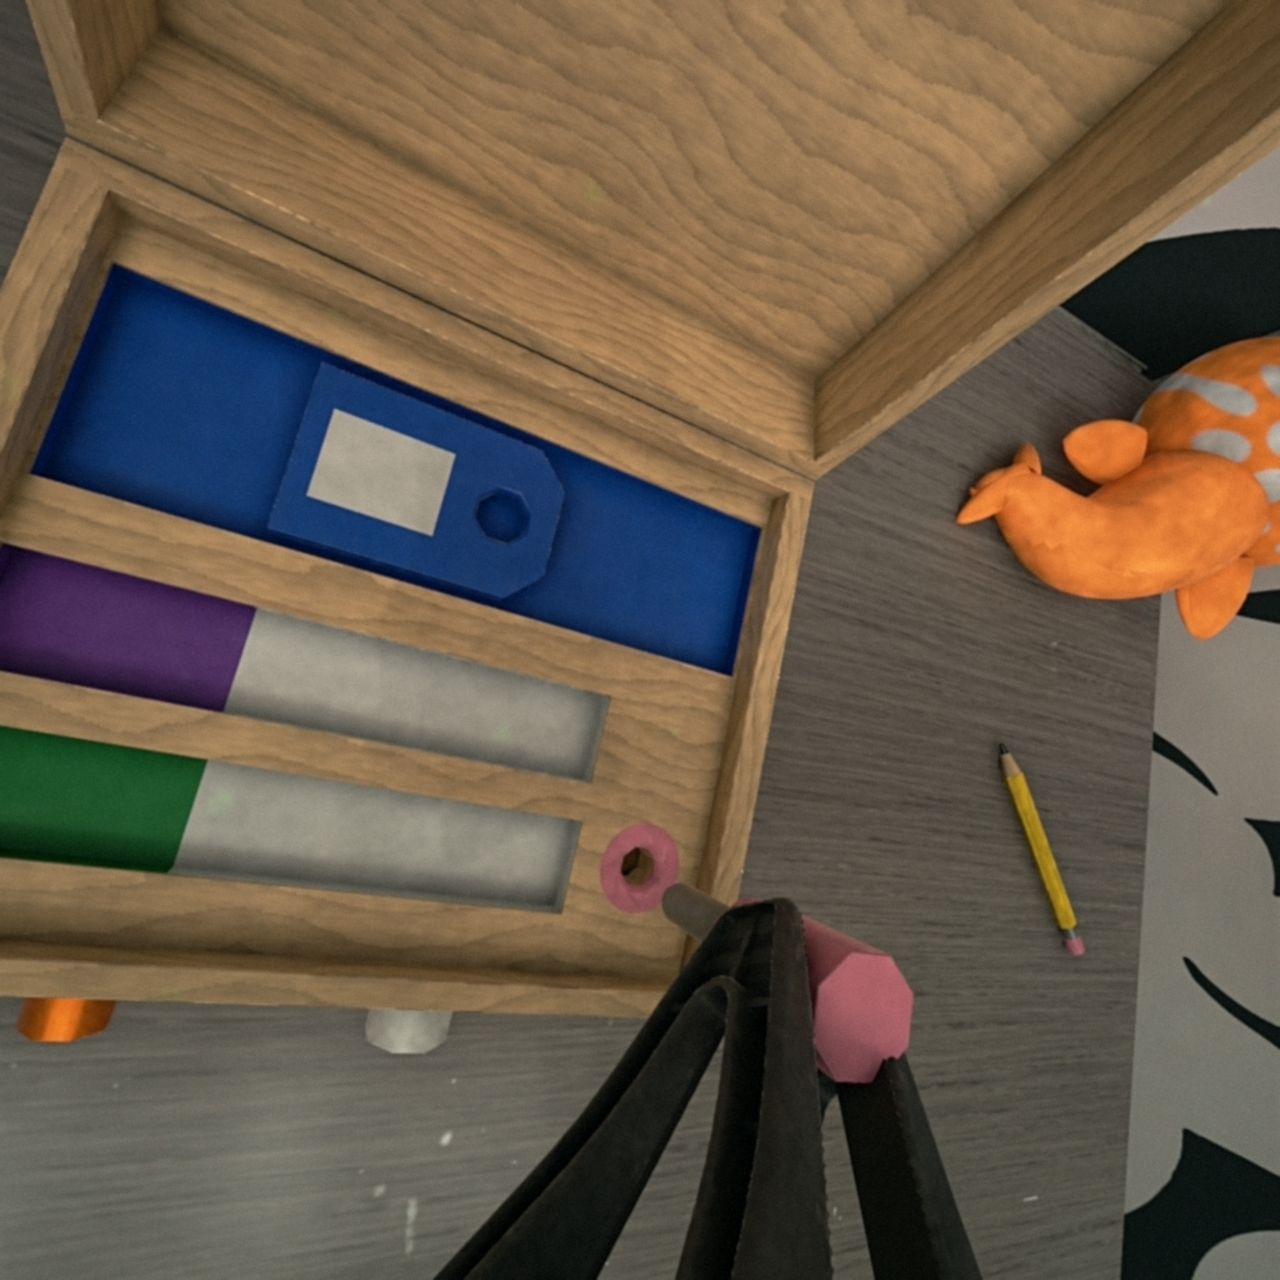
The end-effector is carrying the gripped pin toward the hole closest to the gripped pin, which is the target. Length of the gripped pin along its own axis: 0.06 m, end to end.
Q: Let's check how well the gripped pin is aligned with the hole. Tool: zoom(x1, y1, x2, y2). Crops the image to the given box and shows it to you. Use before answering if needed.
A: zoom(540, 750, 790, 1000)
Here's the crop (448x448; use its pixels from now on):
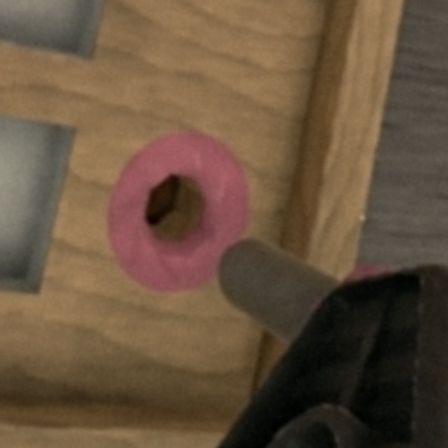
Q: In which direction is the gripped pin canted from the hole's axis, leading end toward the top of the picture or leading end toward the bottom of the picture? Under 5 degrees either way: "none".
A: none
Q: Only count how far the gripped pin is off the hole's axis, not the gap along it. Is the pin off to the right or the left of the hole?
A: It's off to the left.
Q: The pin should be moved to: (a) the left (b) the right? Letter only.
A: b
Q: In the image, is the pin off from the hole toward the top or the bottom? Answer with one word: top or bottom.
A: top
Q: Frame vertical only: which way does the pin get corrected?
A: Toward the bottom
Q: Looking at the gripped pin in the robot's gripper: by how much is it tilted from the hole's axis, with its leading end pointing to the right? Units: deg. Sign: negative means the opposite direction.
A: 4
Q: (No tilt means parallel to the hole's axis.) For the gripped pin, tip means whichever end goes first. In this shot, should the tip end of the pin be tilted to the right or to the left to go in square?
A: It should be tilted to the left.
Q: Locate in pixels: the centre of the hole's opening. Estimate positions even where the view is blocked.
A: (180, 211)
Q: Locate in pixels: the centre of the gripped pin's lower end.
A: (236, 265)
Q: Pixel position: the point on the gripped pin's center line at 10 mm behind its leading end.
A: (273, 287)
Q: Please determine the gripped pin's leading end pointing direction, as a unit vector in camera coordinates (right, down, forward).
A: [-0.35, 0.13, 0.93]
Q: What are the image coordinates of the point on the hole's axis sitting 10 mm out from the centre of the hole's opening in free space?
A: (212, 231)
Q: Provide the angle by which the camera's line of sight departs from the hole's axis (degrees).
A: 29
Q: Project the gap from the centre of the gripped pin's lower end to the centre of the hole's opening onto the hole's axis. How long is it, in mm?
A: 26.1 mm
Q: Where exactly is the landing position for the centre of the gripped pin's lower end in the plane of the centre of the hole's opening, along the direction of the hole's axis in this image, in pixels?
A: (149, 207)
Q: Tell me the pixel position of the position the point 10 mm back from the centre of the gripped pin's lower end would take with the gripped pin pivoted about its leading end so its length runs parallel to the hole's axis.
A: (279, 293)
